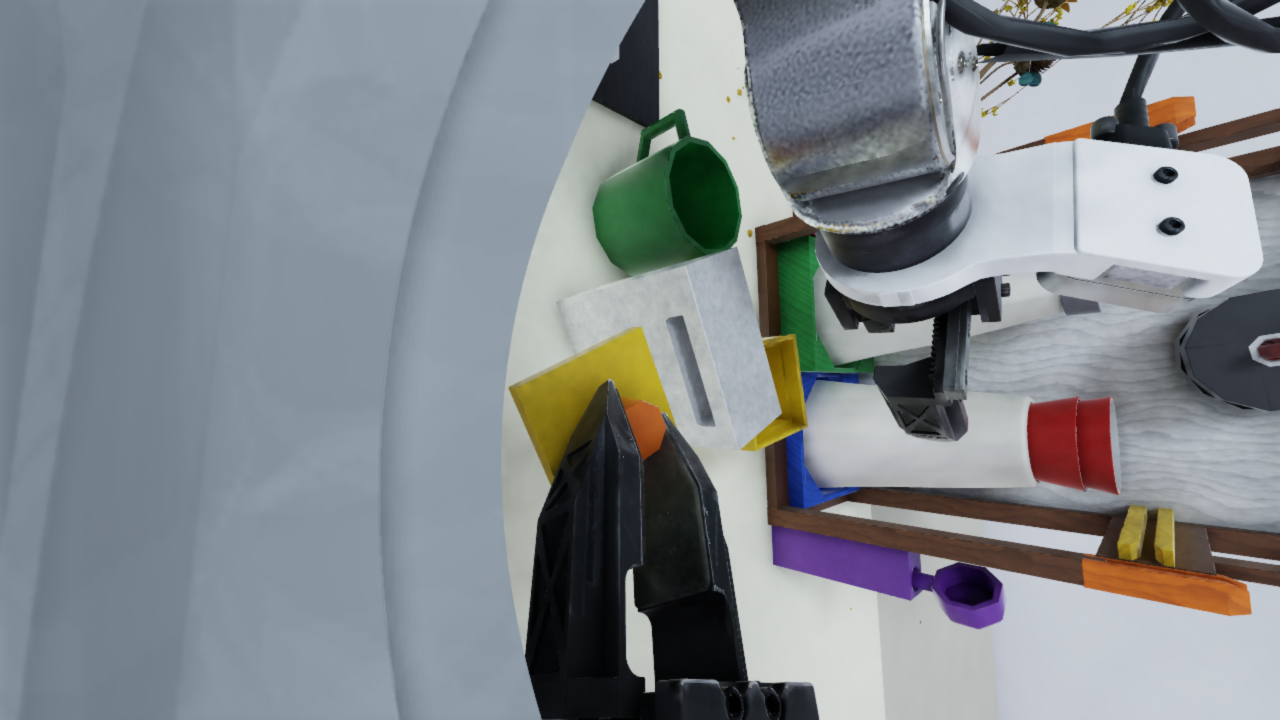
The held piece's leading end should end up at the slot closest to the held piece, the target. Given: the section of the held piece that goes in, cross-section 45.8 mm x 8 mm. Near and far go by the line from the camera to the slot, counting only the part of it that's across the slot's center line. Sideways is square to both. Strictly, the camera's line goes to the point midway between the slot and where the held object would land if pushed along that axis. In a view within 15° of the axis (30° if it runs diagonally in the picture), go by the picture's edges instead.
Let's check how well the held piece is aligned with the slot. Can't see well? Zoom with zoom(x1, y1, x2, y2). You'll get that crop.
zoom(500, 230, 810, 540)
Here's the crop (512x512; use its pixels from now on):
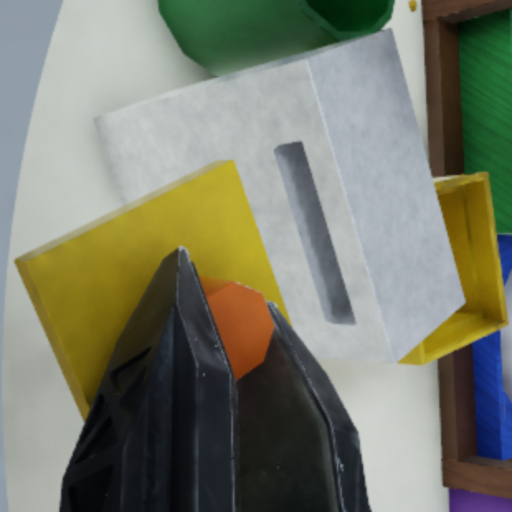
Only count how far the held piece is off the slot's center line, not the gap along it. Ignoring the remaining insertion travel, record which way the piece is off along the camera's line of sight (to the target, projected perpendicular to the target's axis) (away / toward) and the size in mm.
Toward, 14 mm
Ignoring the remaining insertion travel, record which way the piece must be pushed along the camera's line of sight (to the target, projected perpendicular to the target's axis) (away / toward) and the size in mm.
Away, 14 mm
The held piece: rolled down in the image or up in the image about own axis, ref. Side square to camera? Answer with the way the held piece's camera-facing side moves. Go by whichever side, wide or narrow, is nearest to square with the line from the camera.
down
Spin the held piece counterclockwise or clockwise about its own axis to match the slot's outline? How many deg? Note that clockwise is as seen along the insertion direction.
counterclockwise, 1°
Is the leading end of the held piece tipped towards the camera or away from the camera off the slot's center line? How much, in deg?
towards, 11°
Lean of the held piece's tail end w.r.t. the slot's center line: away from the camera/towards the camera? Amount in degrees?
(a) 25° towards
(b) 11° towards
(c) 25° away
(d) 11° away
d
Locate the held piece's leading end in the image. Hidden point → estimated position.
(259, 263)
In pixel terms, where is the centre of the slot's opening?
(314, 236)
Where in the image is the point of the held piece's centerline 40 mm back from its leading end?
(95, 360)
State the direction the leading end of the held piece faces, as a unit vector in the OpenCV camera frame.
[0.76, -0.41, 0.50]
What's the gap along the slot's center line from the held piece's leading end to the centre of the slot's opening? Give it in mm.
32 mm
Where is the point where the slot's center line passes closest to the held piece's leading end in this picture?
(225, 290)
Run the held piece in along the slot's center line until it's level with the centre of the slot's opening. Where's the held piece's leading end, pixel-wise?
(349, 209)
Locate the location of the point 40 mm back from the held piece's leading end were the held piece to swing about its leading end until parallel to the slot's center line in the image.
(111, 352)
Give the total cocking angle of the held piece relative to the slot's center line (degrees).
11°
